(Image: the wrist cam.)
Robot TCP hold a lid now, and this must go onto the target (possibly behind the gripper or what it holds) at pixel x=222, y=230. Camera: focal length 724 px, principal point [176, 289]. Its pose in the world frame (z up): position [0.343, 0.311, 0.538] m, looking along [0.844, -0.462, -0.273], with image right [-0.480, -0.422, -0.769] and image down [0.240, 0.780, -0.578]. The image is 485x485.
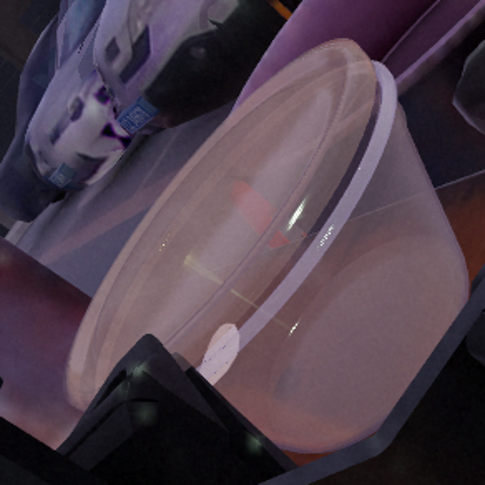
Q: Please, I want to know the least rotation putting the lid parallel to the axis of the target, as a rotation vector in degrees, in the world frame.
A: [0, 0, 0]
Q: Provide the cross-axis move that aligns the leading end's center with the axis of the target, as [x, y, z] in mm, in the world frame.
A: [-1.8, -1.6, 0.0]
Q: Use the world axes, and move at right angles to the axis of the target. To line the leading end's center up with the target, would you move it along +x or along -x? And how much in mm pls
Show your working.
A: Move toward the bottom of the picture ≈ -2.3 mm, along [0.57, 0.82, 0.00]
Move to the far side ≈ -0.6 mm, along [0.82, -0.57, 0.00]
x: -2.3 × 0.57 + -0.6 × 0.82 = -1.8 mm
Final answer: 1.8 mm -x
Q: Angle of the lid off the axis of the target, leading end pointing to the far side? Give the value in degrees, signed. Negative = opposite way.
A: 0
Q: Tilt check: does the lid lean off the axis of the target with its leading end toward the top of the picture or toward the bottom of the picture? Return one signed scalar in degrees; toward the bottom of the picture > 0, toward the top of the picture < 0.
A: 0
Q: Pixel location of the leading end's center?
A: [210, 229]
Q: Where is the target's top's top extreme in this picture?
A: [360, 57]
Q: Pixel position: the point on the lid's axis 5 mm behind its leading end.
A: [198, 220]
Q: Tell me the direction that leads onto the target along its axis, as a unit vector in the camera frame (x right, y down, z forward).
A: [0.77, 0.58, 0.27]
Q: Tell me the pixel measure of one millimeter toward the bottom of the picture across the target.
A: 3.1
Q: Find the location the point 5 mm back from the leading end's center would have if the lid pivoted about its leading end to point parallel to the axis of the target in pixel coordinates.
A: [198, 220]
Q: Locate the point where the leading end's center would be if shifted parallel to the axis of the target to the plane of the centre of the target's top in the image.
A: [217, 235]
